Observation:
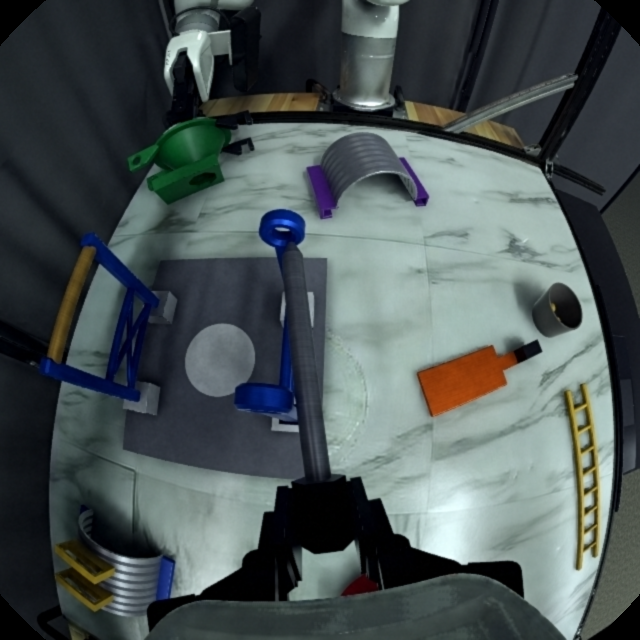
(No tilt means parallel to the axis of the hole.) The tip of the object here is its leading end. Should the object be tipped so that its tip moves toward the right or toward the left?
Its tip should move toward the right.
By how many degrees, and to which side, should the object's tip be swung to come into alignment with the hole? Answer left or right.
9 degrees, right
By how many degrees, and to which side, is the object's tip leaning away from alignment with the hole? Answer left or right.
9 degrees, left
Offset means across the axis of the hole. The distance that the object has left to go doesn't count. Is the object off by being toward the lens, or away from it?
Toward the lens, 3 mm.
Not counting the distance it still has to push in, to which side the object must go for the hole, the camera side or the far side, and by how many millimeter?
To the far side, 3 mm.
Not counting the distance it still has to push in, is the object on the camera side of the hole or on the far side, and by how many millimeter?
On the camera side, 3 mm.
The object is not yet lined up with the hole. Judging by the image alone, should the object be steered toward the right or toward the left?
Toward the left
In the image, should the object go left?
Yes
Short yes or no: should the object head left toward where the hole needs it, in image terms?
Yes
